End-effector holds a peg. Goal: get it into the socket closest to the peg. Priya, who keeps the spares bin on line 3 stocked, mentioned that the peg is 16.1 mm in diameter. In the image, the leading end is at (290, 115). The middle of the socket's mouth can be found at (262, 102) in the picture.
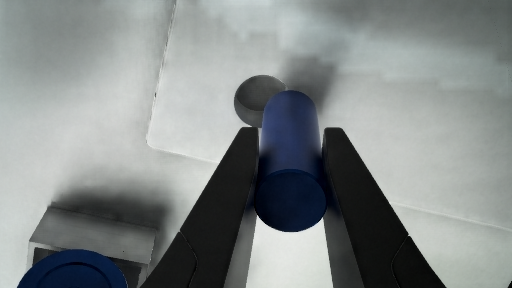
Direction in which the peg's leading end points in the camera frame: [0.06, -0.44, 0.90]
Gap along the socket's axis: 1.9 mm
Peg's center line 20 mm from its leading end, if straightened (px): (298, 143)
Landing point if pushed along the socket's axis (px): (289, 112)

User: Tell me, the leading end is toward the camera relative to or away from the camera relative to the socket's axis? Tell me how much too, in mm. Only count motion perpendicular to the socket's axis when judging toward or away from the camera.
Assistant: 5.4 mm away

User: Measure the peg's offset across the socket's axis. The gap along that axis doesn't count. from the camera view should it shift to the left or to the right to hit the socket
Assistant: to the left

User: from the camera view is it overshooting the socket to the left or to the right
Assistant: to the right

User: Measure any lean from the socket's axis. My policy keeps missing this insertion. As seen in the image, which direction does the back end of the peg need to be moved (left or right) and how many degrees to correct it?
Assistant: Right, 6 degrees

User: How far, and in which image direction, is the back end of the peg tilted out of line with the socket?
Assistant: 6° to the left
